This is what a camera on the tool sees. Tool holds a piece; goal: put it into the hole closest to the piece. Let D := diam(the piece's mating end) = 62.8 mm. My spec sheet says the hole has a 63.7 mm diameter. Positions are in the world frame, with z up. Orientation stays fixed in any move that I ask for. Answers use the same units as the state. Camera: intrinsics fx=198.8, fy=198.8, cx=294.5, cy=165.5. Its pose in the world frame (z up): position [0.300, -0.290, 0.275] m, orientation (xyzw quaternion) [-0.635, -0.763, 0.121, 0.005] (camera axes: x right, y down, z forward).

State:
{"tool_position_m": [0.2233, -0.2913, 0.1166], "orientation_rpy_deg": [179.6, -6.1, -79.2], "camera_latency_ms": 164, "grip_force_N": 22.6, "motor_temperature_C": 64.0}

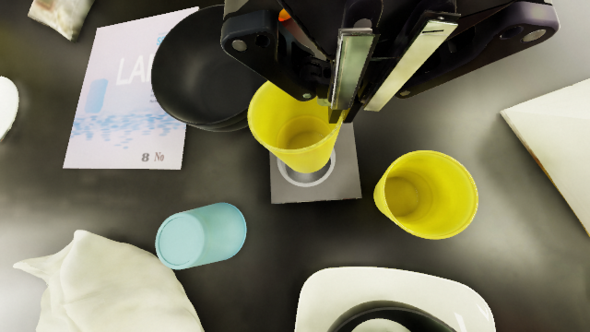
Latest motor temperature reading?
64.0 C

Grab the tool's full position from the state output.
[0.2233, -0.2913, 0.1166]

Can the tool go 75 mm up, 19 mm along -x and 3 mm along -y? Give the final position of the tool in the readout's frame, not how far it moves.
[0.2043, -0.2943, 0.1916]
